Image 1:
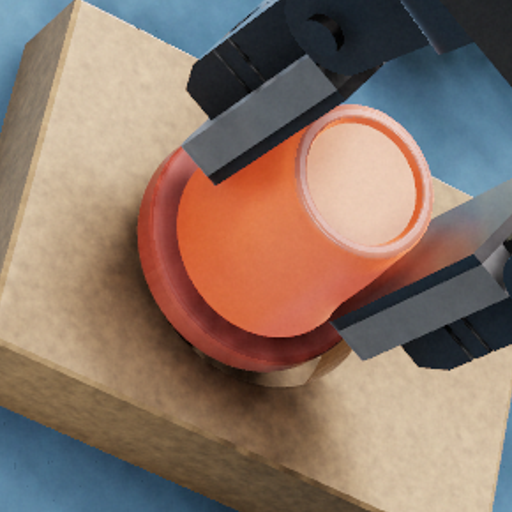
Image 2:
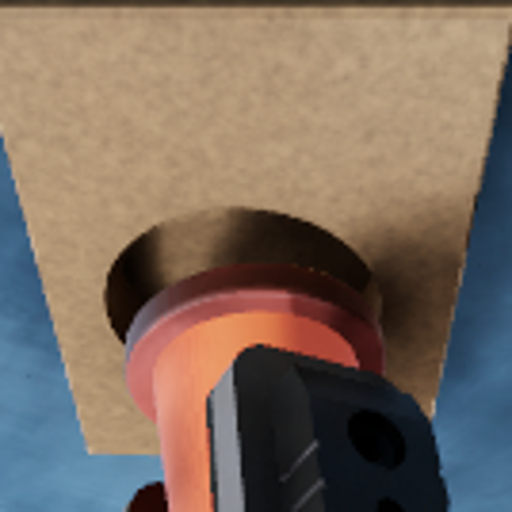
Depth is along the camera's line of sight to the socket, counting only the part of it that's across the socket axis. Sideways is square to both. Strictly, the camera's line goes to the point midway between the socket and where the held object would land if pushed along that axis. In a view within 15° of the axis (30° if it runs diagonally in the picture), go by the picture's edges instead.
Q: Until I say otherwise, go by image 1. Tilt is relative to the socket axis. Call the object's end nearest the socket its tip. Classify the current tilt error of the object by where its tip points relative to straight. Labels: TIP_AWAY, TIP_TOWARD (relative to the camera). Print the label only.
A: TIP_AWAY
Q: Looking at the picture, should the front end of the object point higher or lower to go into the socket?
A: lower
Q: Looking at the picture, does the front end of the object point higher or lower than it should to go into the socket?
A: higher
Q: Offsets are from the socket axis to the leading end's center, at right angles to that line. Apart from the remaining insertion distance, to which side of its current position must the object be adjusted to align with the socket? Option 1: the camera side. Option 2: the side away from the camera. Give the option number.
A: 2
